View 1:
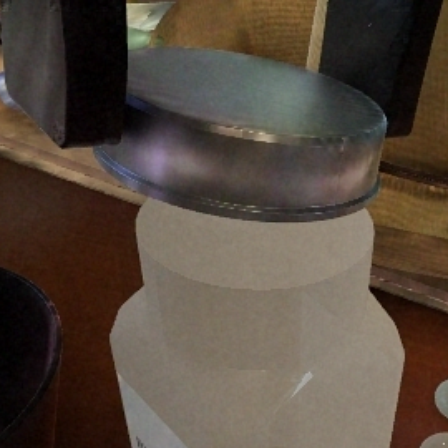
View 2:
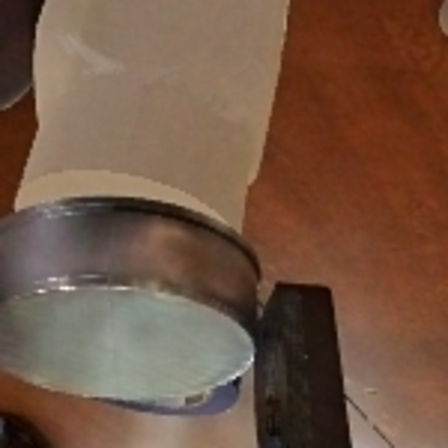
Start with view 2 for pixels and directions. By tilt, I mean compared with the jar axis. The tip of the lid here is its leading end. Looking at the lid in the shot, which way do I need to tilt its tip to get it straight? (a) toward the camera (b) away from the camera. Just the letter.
a

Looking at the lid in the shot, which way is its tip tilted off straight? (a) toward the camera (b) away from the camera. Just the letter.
b

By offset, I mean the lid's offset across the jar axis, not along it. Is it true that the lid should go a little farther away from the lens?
Yes

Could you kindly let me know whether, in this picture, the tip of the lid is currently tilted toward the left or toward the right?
The tip is tilted toward the left.
